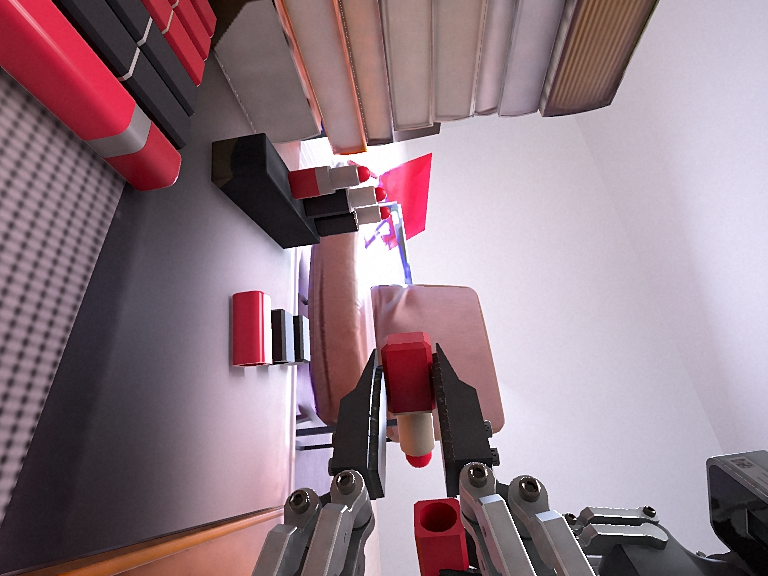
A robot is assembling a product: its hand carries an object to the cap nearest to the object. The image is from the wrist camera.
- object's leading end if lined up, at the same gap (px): [432, 477]
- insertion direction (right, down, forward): [0.15, 0.98, 0.16]
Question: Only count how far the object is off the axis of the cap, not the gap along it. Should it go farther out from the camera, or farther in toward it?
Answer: Farther in toward the camera, 10 mm.
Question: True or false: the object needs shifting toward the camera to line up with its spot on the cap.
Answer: True
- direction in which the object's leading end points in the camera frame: [0.12, 0.98, 0.14]
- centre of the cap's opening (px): [437, 516]
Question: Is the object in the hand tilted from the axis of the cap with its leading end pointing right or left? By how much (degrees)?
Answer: 2° left
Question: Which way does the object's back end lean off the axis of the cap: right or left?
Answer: right
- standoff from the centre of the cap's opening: 19 mm
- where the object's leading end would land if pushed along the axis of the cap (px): [425, 501]
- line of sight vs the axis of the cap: 49°
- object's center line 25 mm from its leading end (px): [413, 412]
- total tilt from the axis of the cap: 2°
